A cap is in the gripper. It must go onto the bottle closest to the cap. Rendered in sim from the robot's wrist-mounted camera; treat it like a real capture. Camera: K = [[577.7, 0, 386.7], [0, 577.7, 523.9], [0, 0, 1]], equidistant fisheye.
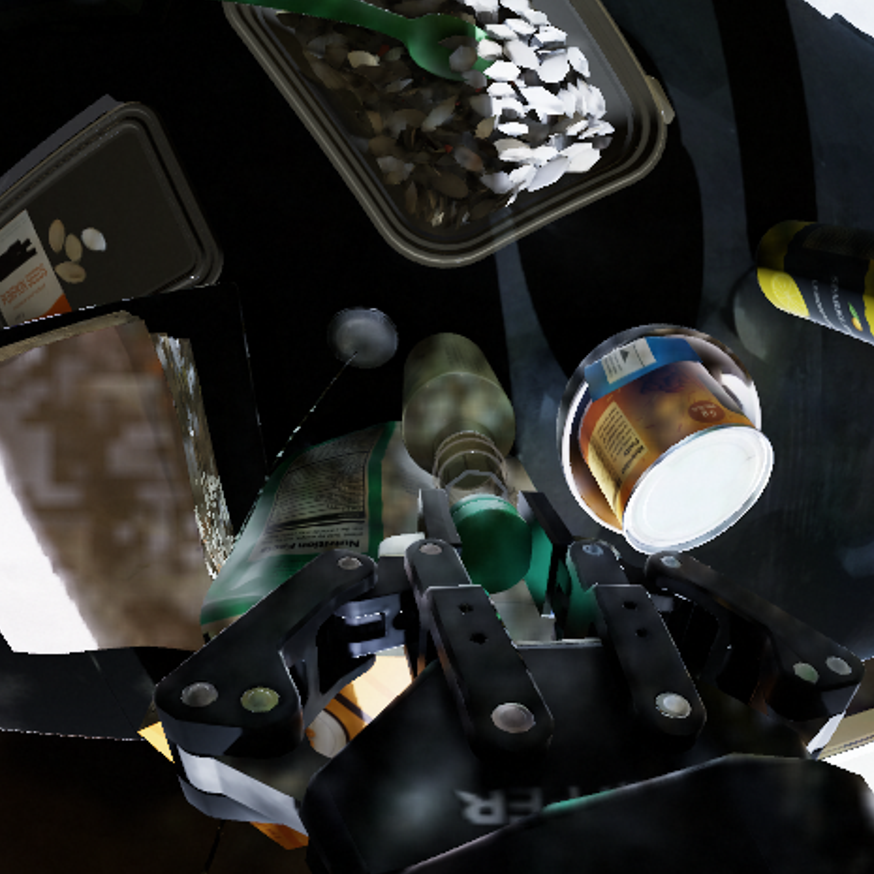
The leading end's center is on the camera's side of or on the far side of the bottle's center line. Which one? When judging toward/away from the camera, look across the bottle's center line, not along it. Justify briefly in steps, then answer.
Leading end at x=480, y=533, bottle at x=475, y=499
Gap along the axis ≈ 11.6 mm
Pushed straight on, it lands at x=476, y=515
Its miss has a component of 16.0 px away from the camera
Scale that way ≈ 2.79 px/mm
Offset = 16.0 / 2.79 = 5.7 mm
Final answer: far side

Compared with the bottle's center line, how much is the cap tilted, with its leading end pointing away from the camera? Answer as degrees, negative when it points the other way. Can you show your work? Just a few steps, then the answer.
Leading end at x=480, y=533
10 mm back along its center line: x=486, y=544
If it were straight, that would be at x=484, y=551
The difference has a component of 5.4 px towards the camera
At about 2.96 px/mm, that's 5.4 / 2.96 = 1.8 mm
Its rear end leans asin(1.8 / 10) = 10° that way, so its leading end points away from the camera
Final answer: +10

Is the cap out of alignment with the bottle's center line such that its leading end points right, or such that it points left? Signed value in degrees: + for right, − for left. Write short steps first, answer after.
Leading end at x=480, y=533
10 mm back along its center line: x=486, y=544
If it were straight, that would be at x=484, y=551
The difference has a component of 3.7 px right
At about 3.5 px/mm, that's 3.7 / 3.5 = 1.1 mm
Its rear end leans asin(1.1 / 10) = 6° that way, so its leading end points left
Final answer: -6
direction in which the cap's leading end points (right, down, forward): [-0.02, -0.30, 0.95]
